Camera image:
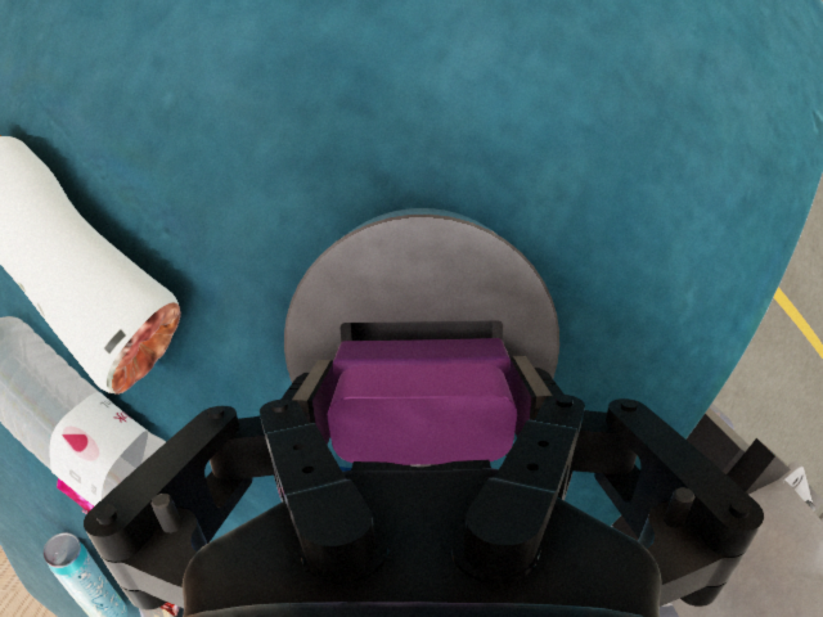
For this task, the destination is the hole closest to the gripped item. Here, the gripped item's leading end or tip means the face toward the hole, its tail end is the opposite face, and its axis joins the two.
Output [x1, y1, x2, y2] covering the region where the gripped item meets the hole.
[260, 220, 570, 530]
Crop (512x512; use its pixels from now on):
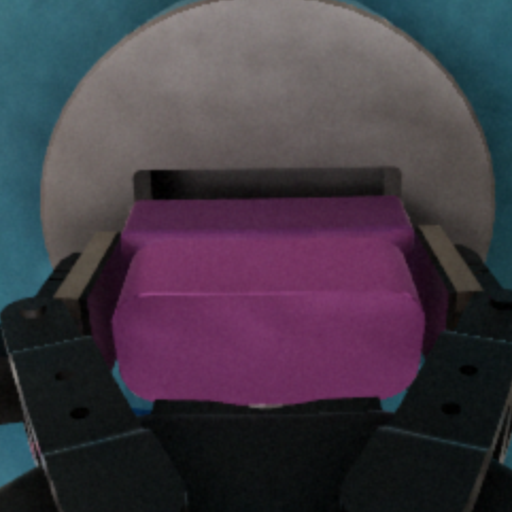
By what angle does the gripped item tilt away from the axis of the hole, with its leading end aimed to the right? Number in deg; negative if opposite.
-0.1
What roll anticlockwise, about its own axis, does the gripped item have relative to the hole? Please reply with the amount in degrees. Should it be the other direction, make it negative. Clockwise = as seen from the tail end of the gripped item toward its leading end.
+0.2
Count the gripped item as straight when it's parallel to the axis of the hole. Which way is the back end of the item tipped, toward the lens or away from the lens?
Away from the lens
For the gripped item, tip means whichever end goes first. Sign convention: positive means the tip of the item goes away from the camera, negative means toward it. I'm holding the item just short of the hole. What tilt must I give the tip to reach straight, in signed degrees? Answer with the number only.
3.0
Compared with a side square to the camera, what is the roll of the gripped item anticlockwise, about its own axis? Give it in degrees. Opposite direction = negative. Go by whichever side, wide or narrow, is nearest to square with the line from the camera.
+0.3
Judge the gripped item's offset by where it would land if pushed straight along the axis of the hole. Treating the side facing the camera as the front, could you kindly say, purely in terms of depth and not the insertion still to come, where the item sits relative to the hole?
Behind it
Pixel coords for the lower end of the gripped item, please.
(267, 256)
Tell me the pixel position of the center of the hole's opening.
(268, 230)
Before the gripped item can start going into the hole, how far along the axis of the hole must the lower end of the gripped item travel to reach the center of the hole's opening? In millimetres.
2.6 mm
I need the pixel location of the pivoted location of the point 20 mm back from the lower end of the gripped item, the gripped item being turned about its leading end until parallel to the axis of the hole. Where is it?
(268, 297)
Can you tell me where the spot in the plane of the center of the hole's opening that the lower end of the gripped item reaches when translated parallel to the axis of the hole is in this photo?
(267, 251)
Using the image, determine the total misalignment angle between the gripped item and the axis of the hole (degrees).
3.0
